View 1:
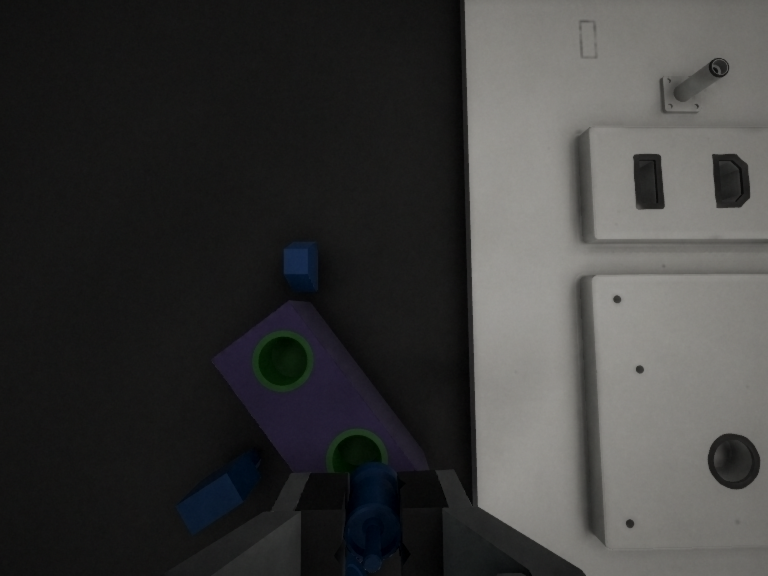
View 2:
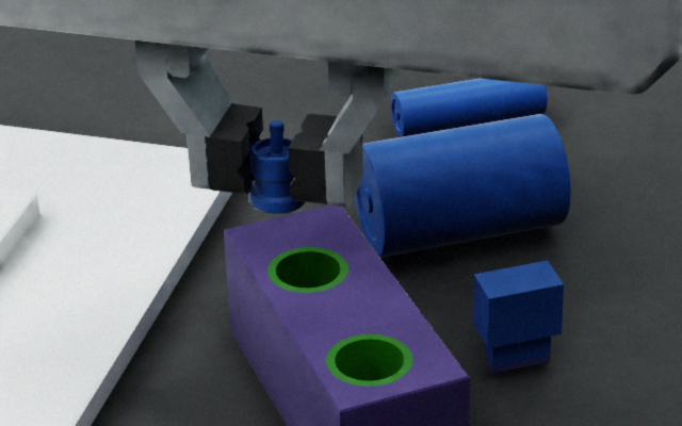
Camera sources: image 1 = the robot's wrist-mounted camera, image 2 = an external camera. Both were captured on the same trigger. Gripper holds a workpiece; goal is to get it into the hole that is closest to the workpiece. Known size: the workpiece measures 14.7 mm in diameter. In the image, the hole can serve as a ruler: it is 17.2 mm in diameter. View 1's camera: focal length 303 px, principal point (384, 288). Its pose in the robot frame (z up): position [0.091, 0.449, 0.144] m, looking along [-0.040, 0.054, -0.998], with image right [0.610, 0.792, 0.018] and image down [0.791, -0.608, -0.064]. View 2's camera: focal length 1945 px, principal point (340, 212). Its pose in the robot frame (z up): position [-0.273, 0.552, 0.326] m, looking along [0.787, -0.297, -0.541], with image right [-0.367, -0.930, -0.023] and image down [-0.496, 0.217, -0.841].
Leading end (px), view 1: (373, 486)
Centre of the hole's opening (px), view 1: (357, 460)
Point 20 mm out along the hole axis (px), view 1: (351, 496)
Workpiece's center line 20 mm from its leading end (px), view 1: (372, 553)
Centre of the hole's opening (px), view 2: (308, 269)
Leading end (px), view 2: (277, 201)
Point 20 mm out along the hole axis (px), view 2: (305, 206)
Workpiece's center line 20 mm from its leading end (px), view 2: (276, 131)
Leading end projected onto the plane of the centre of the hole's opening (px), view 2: (281, 274)
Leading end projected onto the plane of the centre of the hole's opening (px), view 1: (374, 447)

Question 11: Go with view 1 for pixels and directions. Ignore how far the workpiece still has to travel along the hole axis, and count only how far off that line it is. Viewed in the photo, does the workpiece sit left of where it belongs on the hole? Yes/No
No

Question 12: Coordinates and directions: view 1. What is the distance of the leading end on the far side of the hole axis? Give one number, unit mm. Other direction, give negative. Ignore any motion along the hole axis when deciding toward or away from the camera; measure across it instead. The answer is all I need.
-5

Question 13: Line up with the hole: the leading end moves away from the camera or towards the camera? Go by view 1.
Away

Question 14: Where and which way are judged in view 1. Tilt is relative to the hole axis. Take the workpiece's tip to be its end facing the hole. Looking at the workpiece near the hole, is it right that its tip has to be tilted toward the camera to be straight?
No

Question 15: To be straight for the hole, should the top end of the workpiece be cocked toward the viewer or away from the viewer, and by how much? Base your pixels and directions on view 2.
Toward the viewer, 5.3°
